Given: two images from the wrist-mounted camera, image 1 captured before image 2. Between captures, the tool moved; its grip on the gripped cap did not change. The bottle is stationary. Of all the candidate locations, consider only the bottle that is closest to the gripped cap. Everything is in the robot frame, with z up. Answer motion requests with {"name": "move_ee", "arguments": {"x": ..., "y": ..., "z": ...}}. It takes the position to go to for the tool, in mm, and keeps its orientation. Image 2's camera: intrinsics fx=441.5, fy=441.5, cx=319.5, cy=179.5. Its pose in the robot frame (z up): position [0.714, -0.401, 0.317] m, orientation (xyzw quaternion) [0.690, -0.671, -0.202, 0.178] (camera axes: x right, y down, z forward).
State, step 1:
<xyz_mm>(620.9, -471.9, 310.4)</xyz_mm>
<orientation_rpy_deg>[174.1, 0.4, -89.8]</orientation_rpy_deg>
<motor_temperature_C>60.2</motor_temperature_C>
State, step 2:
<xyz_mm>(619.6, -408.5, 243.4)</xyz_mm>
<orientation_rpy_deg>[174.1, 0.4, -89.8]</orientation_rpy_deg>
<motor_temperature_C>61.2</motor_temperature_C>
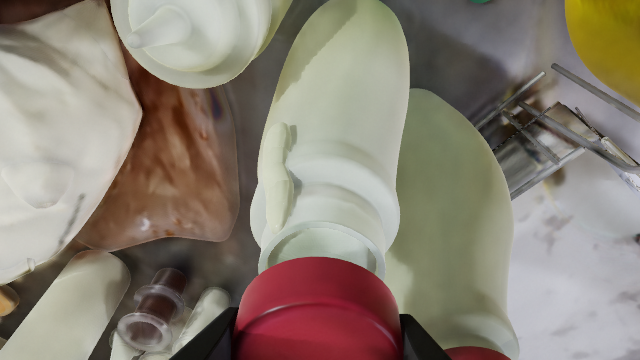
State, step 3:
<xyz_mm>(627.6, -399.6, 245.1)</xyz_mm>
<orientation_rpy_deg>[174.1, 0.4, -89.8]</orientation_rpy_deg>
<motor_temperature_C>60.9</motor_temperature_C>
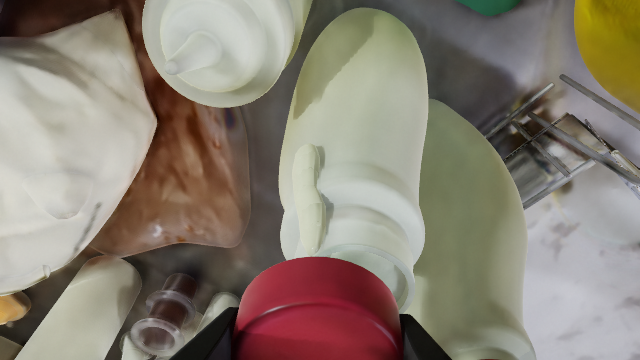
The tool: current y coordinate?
-399.6
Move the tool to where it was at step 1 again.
{"name": "move_ee", "arguments": {"x": 620.9, "y": -471.9, "z": 310.4}}
